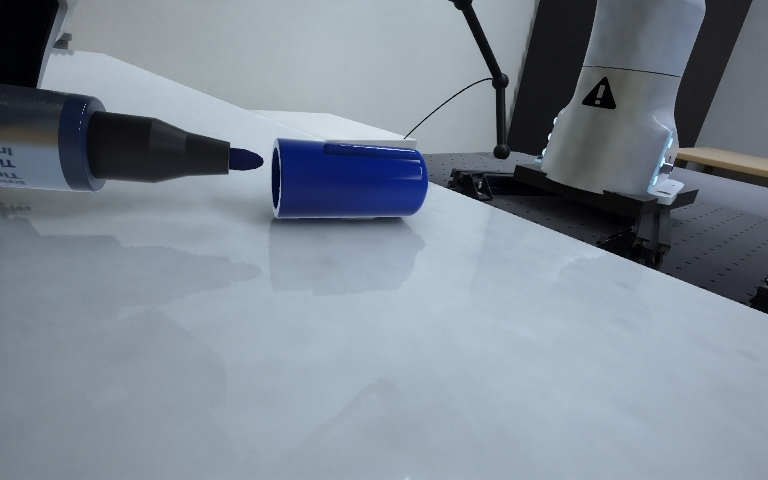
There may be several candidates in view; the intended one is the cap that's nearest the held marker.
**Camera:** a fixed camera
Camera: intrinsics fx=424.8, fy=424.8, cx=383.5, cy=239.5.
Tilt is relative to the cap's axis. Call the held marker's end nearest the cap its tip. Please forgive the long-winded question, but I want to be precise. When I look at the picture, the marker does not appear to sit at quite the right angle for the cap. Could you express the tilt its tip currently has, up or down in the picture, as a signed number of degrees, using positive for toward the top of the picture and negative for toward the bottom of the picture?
-3.2°
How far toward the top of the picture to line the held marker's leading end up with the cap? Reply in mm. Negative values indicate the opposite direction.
-3.5
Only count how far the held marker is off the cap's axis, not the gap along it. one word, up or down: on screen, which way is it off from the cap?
up
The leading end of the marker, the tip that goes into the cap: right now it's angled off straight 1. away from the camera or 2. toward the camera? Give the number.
2
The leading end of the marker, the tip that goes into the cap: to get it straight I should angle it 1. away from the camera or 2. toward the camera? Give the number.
1
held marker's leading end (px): (263, 161)
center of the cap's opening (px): (275, 178)
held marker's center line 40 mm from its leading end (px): (41, 139)
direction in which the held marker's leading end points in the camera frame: [0.95, 0.05, 0.31]
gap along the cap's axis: 2.7 mm
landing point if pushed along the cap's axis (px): (276, 162)
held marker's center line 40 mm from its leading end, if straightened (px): (35, 151)
